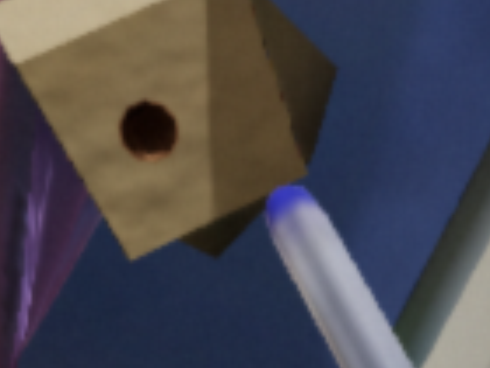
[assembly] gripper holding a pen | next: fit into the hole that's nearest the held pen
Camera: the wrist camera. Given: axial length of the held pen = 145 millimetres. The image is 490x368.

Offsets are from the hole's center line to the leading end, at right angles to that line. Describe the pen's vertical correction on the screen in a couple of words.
Move it down
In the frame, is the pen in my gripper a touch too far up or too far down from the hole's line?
up
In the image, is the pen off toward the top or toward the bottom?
Top
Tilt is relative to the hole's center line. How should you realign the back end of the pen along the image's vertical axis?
Tilt it up
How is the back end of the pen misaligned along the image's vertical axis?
Tilted down
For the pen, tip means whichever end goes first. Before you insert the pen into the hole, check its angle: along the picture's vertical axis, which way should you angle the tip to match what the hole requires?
Down
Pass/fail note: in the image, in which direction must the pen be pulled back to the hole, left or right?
Left
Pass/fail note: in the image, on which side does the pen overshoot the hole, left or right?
Right
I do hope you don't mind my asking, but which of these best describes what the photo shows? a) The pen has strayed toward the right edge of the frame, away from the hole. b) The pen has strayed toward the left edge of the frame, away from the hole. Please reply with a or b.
a
